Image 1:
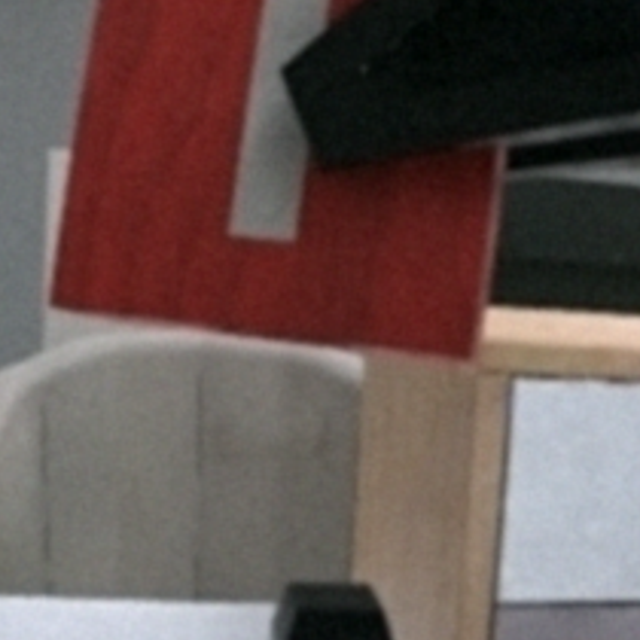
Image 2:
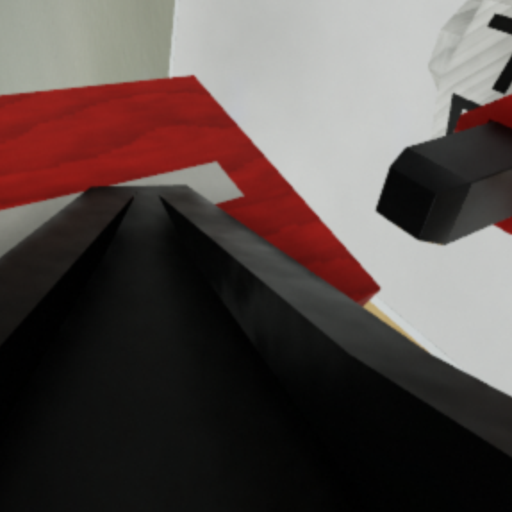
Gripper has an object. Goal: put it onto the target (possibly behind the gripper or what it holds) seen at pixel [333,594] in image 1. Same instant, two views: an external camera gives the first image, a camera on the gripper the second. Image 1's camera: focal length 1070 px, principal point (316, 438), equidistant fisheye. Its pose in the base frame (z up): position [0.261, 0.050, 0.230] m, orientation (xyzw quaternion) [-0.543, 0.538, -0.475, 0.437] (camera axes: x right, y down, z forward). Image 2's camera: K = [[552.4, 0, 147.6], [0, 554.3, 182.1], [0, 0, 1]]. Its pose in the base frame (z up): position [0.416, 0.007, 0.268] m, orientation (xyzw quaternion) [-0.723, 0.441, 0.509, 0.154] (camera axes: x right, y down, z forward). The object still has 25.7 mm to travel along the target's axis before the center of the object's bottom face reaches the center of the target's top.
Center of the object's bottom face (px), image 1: (271, 338)
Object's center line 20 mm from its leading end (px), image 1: (299, 139)
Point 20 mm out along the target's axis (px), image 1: (343, 399)
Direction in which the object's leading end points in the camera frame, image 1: [-0.13, 0.99, 0.05]
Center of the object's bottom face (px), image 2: (245, 212)
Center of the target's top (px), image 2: (403, 202)
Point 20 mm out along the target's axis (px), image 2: (308, 236)
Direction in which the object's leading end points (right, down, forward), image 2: [0.81, -0.19, 0.56]
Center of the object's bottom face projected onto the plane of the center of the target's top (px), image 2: (369, 173)
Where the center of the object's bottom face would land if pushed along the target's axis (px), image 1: (262, 589)
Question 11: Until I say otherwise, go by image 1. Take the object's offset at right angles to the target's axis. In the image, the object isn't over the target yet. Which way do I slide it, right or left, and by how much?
Right, 7.3 mm
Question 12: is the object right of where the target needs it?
no
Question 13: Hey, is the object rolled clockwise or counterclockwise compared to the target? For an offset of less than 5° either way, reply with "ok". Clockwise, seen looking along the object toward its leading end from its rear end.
Clockwise
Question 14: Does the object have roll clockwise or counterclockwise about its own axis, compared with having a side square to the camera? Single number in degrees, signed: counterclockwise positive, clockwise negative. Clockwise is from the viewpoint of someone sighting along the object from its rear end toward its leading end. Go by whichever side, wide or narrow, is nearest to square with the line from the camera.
-13
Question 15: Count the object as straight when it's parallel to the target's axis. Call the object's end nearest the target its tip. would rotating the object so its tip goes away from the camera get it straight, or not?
yes
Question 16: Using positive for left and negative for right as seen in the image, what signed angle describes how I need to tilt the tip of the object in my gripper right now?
-5°
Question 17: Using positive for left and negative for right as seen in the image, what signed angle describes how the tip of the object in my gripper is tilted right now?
5°
